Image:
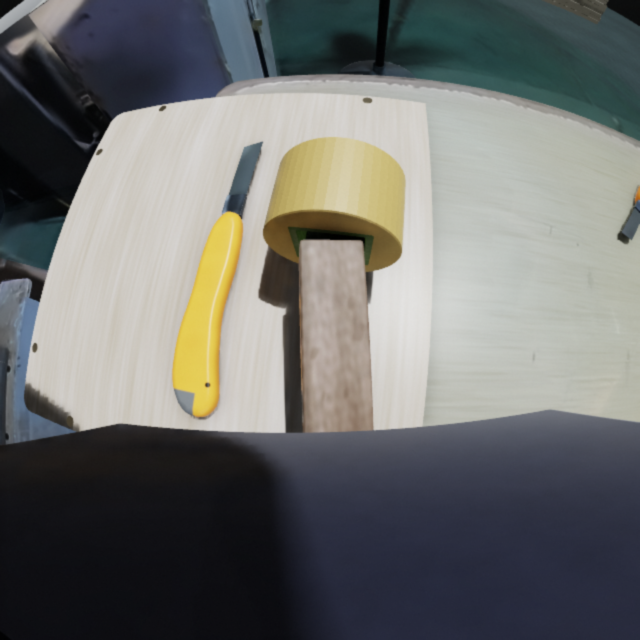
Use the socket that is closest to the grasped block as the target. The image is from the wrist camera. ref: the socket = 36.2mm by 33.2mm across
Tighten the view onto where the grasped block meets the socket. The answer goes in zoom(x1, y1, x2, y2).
zoom(170, 160, 510, 500)
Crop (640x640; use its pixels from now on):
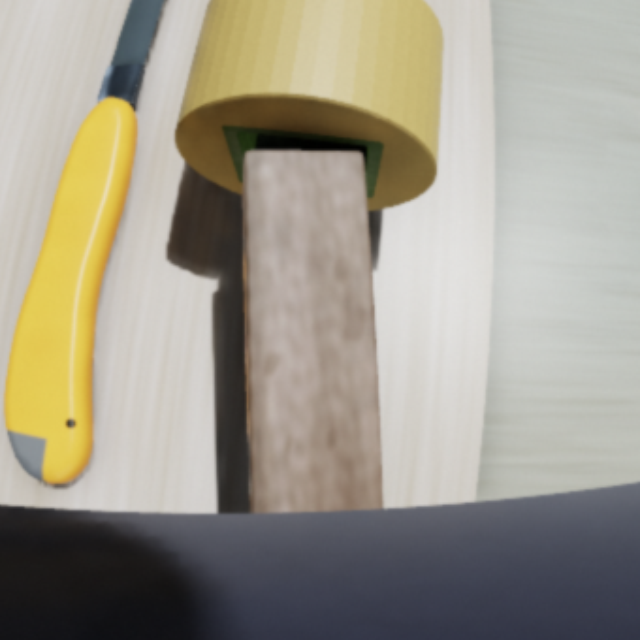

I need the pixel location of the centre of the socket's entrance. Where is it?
(304, 164)

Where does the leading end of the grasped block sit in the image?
(299, 170)

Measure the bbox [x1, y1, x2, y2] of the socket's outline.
[236, 131, 369, 193]

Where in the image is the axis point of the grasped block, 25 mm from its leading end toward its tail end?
(302, 257)

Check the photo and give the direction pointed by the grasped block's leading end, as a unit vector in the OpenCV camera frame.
[-0.03, -0.98, 0.19]

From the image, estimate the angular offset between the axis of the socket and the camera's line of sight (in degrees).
66

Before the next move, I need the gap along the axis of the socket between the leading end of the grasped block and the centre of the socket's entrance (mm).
5.7

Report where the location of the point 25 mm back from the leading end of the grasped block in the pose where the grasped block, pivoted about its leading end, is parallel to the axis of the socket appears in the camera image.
(285, 255)

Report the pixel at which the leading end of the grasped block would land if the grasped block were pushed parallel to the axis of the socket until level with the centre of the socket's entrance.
(301, 152)

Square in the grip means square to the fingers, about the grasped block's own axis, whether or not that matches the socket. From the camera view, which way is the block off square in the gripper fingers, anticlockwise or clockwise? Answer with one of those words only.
clockwise

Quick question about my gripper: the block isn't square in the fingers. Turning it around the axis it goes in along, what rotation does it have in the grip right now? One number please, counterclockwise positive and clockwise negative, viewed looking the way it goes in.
-8°

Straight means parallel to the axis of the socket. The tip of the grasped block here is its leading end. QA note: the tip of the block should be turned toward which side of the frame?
Right

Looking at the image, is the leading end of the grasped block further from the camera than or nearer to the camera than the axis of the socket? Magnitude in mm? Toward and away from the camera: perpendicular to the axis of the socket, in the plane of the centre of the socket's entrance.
8.1 mm nearer

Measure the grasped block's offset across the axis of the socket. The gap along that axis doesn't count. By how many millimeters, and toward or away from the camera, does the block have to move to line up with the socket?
8.1 mm away from the camera.

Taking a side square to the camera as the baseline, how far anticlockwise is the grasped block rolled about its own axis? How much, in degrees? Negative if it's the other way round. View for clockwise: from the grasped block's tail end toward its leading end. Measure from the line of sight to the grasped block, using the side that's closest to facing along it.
-7

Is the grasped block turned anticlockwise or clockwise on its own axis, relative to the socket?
clockwise

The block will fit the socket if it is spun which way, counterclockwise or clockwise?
counterclockwise

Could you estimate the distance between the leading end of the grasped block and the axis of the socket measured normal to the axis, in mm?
8.2
